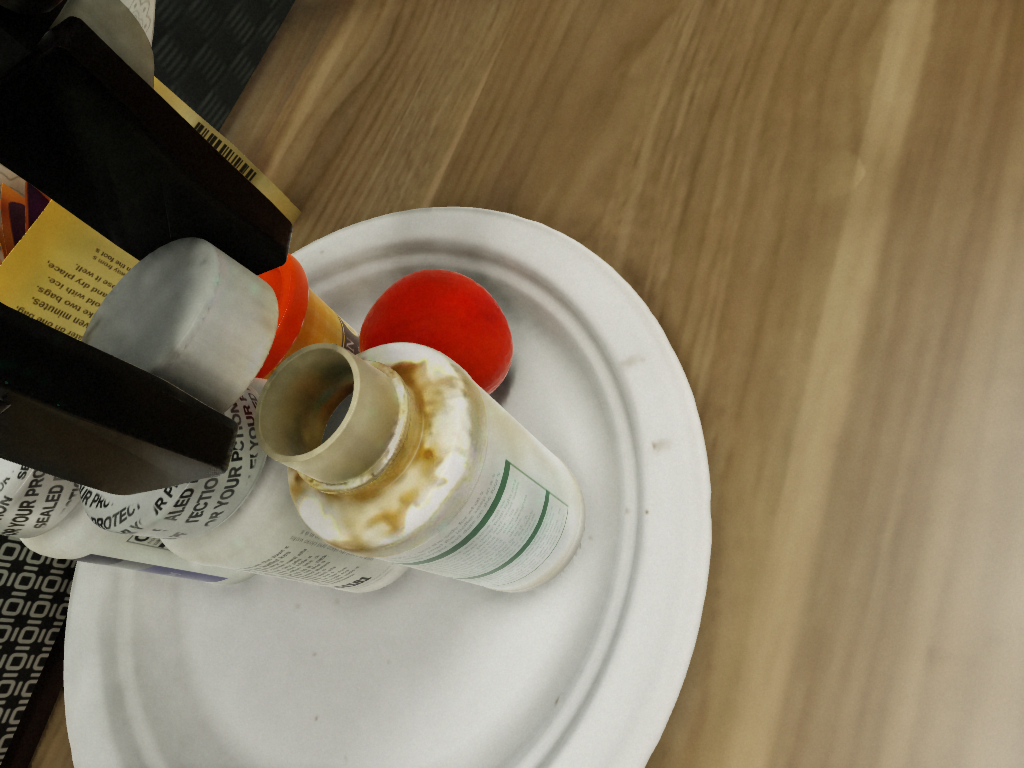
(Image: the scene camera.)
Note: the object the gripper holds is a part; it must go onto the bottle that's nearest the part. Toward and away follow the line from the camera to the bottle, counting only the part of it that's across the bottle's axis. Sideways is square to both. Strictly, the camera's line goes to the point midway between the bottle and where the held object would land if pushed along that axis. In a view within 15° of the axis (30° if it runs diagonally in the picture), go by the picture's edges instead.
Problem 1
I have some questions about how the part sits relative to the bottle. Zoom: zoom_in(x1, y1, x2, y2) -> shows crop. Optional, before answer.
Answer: zoom_in(100, 200, 450, 550)
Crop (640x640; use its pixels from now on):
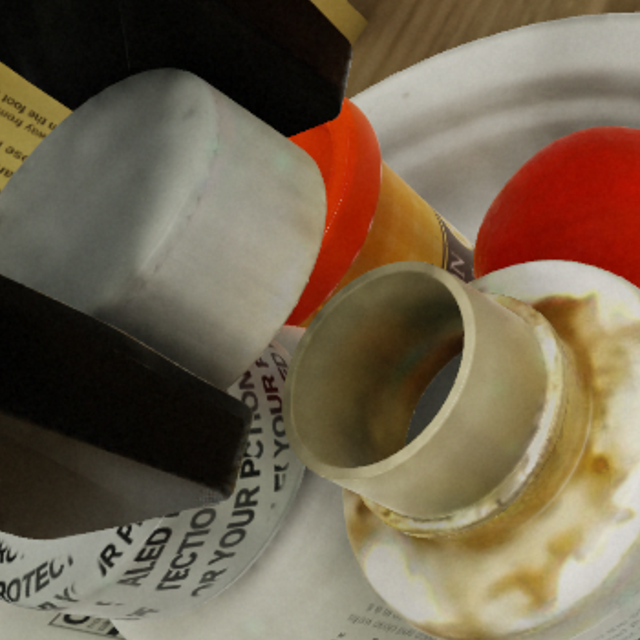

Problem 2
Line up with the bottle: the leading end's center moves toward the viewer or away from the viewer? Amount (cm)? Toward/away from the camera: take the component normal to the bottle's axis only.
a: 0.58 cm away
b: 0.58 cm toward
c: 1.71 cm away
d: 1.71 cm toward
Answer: b

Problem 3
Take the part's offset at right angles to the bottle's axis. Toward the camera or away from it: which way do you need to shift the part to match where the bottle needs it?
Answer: Toward

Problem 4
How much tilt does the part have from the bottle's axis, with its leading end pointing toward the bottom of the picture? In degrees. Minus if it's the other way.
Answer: 1

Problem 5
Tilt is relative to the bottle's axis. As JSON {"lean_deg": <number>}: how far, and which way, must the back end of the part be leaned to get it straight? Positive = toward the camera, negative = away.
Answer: {"lean_deg": 5}

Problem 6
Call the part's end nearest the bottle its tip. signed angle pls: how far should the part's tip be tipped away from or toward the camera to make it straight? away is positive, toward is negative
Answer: +5°

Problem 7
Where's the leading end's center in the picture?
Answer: (201, 282)

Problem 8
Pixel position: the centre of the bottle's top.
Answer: (374, 365)

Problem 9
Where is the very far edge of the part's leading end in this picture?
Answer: (131, 243)

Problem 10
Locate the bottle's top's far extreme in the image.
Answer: (304, 327)

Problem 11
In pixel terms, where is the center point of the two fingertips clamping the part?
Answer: (223, 286)

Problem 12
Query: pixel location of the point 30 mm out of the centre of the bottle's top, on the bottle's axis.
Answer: (77, 198)

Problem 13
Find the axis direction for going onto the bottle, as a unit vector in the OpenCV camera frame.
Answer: [0.39, 0.40, 0.83]

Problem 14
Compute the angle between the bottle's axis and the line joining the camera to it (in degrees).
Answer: 48

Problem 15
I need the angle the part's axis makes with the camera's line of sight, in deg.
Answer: 61

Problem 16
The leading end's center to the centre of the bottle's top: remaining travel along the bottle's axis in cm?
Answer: 1.49 cm

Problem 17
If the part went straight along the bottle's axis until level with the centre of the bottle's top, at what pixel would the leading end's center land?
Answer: (330, 353)
